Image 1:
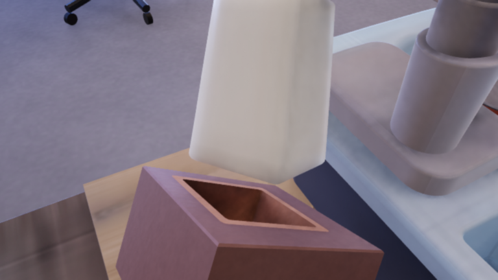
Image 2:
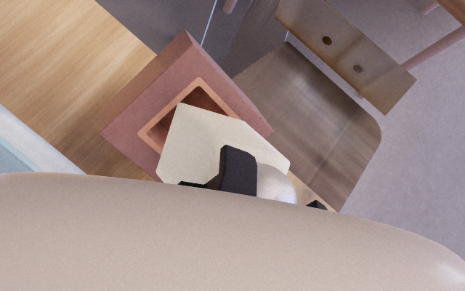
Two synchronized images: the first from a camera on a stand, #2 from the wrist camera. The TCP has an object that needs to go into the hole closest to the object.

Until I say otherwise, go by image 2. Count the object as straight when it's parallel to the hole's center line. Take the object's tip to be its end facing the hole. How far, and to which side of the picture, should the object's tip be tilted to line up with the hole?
11° to the right

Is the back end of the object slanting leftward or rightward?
It slants rightward.

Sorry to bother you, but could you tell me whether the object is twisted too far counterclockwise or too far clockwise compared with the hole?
Counterclockwise

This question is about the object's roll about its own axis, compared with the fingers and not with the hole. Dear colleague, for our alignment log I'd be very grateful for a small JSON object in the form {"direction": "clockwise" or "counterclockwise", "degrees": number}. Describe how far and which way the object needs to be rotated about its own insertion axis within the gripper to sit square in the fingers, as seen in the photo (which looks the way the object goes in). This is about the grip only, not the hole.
{"direction": "clockwise", "degrees": 18}

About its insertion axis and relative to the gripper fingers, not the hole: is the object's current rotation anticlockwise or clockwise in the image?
anticlockwise

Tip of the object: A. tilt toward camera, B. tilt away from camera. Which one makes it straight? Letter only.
A

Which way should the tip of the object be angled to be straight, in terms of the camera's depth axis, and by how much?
Toward the camera, 6°

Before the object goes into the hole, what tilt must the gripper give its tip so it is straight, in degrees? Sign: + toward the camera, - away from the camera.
+6°
